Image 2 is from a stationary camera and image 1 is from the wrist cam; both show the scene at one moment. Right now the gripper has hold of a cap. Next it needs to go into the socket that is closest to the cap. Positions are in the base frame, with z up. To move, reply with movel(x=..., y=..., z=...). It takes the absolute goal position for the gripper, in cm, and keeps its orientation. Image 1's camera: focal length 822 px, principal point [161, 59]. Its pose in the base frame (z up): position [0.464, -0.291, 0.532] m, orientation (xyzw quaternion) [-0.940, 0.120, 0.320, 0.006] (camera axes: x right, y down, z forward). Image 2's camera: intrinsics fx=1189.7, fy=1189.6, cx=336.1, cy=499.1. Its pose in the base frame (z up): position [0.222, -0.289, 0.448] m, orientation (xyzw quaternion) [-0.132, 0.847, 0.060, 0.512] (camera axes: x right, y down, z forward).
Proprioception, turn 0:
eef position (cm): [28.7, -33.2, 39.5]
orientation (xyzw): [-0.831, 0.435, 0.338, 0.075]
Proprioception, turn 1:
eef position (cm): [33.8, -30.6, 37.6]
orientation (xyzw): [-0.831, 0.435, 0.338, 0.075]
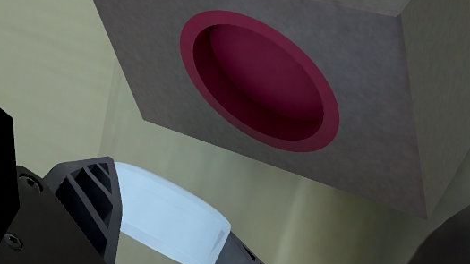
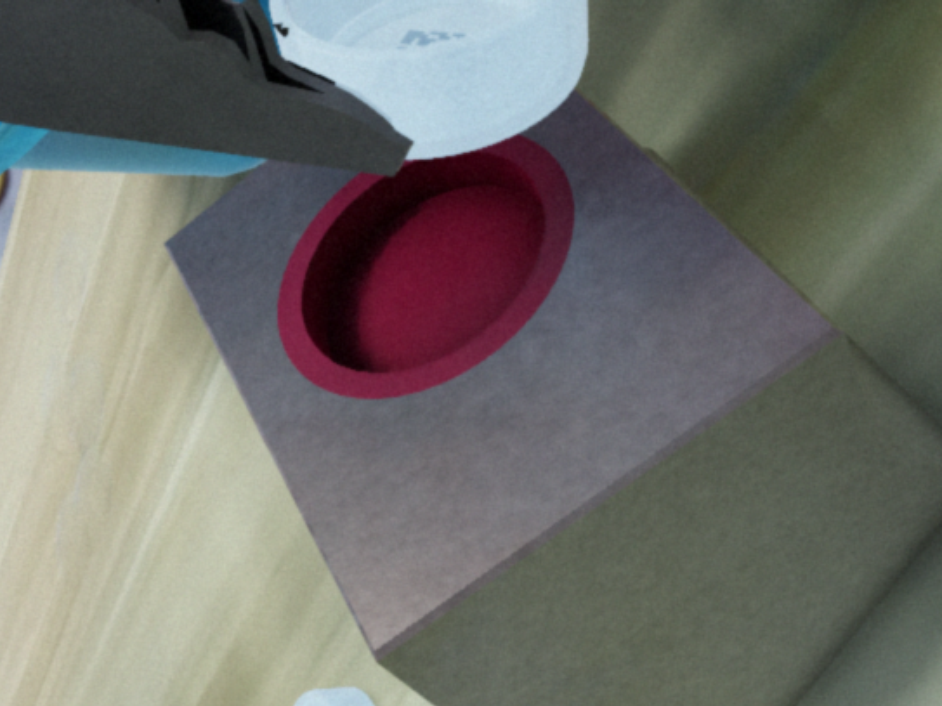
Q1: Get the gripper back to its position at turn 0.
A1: movel(x=28.7, y=-33.2, z=39.5)
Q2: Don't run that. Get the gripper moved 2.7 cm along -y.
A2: movel(x=33.8, y=-33.3, z=37.6)
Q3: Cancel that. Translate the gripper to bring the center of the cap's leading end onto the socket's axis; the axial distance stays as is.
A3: movel(x=35.1, y=-30.0, z=38.5)
